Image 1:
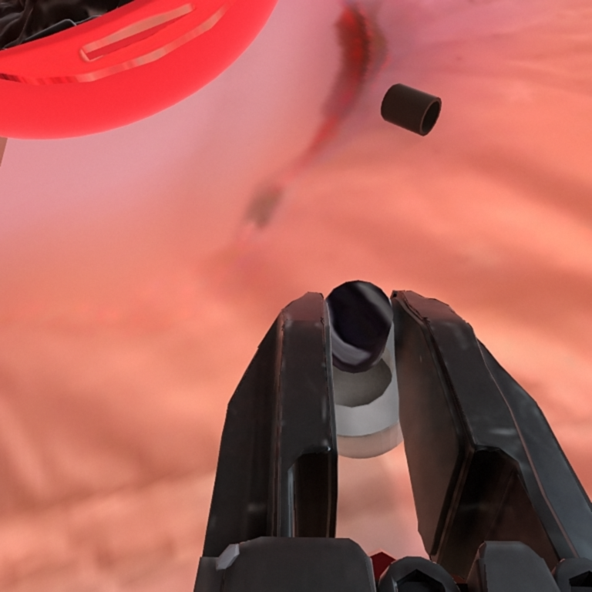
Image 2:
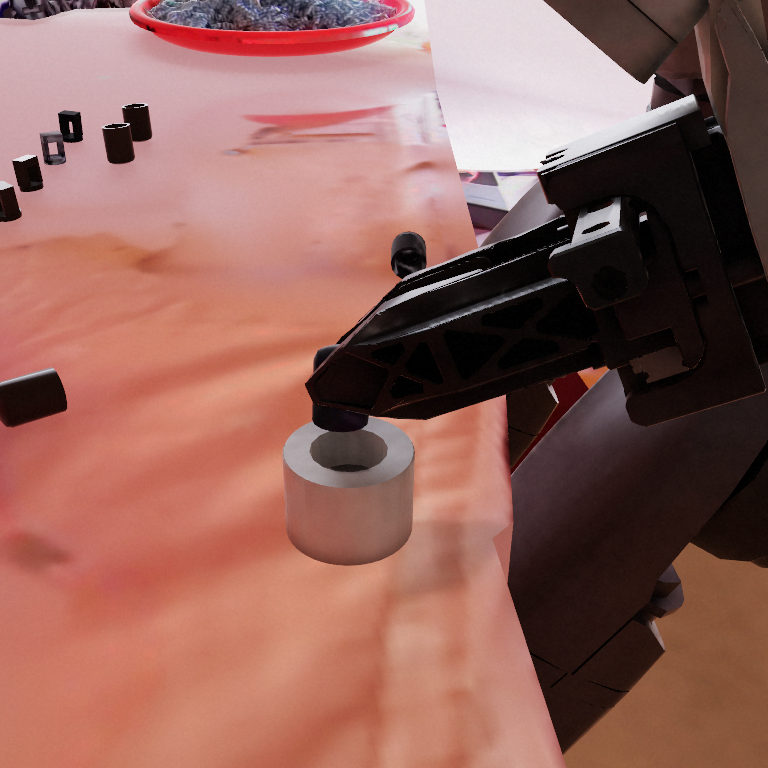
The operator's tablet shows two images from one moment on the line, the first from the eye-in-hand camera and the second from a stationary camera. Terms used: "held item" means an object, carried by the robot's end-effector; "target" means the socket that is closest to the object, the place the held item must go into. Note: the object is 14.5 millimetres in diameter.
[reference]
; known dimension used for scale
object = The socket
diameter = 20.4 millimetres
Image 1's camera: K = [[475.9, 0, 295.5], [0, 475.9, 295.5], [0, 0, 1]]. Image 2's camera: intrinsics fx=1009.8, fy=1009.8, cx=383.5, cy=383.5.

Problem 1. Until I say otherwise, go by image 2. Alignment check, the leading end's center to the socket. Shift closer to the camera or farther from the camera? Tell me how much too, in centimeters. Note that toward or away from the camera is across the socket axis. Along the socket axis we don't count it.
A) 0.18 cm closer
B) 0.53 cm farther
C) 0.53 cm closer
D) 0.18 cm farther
A
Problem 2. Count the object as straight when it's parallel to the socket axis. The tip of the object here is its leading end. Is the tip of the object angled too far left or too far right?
Too far left
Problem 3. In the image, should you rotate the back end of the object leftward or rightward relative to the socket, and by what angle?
Leftward, 2.4°
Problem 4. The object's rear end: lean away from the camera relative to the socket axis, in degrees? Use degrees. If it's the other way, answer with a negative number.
7.0
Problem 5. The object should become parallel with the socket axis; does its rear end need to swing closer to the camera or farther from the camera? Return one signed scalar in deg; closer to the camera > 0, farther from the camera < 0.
7.0
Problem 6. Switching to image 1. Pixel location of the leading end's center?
(353, 344)
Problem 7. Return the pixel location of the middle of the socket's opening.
(351, 366)
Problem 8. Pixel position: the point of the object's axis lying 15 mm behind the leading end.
(357, 315)
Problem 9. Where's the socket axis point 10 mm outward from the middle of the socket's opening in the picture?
(348, 351)
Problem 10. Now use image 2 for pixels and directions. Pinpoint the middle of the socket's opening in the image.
(348, 449)
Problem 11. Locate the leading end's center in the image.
(340, 419)
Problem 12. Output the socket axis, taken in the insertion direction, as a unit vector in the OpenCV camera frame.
[-0.01, 0.86, 0.51]
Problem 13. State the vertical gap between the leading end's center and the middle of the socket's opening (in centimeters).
0.81
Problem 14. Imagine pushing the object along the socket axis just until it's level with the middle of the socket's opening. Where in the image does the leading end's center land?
(340, 445)
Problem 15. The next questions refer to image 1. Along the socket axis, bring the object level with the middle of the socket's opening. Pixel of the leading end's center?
(355, 357)
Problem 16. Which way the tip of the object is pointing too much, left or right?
It points too much to the left.
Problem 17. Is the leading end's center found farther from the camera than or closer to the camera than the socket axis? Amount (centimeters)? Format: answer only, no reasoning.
0.24 cm farther
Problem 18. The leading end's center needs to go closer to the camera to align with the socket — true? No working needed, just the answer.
yes
